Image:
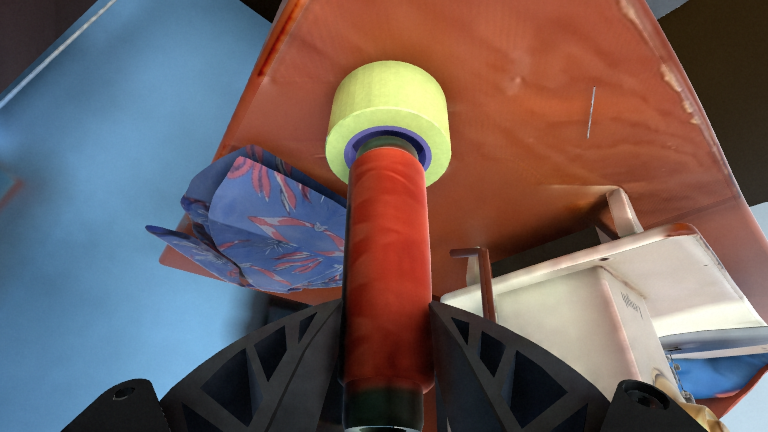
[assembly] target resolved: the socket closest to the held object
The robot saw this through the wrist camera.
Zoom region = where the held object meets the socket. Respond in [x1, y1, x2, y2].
[100, 2, 530, 432]
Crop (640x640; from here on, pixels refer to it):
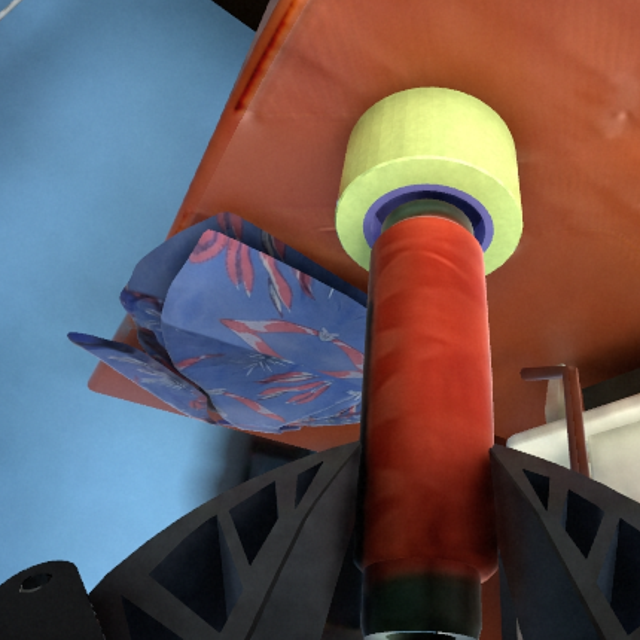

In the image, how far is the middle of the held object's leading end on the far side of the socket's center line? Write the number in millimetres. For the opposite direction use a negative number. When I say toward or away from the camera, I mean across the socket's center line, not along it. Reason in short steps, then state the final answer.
Leading end at (427, 237), socket at (428, 233)
Gap along the axis ≈ 4.0 mm
Pushed straight in, it lands at (427, 228)
Its miss has a component of 4.5 px to the near side
Scale that way ≈ 2.01 px/mm
Offset = 4.5 / 2.01 = 2.2 mm
=> -2.2

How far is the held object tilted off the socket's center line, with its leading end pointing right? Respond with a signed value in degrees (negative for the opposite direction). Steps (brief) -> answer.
Leading end at (427, 237)
50 mm back along its center line: (424, 356)
If it were straight, that would be at (421, 368)
The difference has a component of 2.3 px right
At about 3.58 px/mm, that's 2.3 / 3.58 = 0.6 mm
Its tail end leans asin(0.6 / 50) = 1° that way, so its leading end points left
=> -1

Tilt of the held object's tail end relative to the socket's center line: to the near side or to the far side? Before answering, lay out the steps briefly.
Leading end at (427, 237)
50 mm back along its center line: (424, 356)
If it were straight, that would be at (421, 368)
The difference has a component of 11.0 px to the near side
At about 1.69 px/mm, that's 11.0 / 1.69 = 6.5 mm
Its tail end leans asin(6.5 / 50) = 7° that way, so its leading end points to the far side
=> Near side

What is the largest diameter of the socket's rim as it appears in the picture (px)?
115 px

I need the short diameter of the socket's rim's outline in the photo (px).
77 px

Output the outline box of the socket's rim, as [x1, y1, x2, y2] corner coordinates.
[371, 190, 485, 268]

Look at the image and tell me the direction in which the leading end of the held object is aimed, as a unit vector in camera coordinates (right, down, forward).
[0.02, -0.76, 0.65]

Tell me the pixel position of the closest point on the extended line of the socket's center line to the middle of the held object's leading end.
(427, 242)
